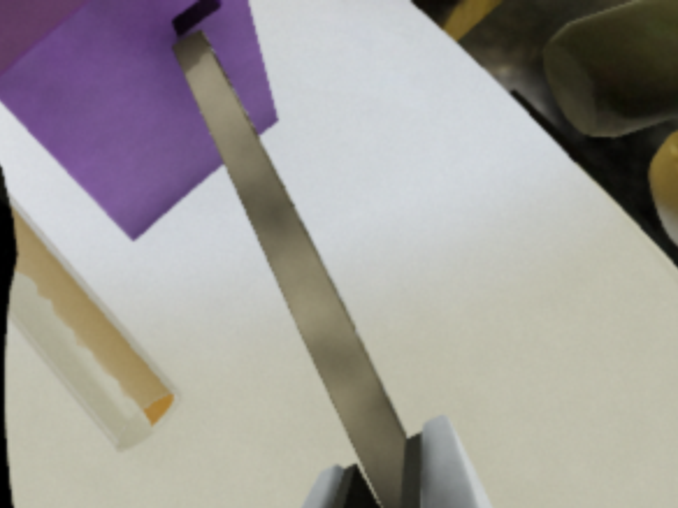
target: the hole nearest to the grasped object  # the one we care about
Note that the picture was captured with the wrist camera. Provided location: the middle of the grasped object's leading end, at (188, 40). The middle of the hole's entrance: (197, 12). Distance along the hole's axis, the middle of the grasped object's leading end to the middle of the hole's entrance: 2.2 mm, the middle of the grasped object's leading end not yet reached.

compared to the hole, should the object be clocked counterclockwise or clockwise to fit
clockwise

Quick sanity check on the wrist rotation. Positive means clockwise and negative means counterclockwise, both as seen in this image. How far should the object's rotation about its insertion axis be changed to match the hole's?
12°

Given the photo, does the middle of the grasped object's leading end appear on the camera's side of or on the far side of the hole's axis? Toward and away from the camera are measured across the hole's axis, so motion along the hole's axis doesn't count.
Far side

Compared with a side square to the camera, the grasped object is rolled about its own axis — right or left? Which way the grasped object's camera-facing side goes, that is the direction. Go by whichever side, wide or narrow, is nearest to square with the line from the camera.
Left

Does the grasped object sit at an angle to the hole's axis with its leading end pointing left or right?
Right

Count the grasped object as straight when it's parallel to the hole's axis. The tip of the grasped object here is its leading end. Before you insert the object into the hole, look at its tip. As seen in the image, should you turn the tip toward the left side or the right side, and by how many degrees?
The left side, 17 degrees
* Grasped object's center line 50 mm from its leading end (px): (297, 267)
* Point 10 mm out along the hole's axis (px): (231, 40)
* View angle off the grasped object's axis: 52 degrees
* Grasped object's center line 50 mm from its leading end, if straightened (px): (379, 214)
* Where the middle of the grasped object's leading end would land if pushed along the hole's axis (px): (181, 34)
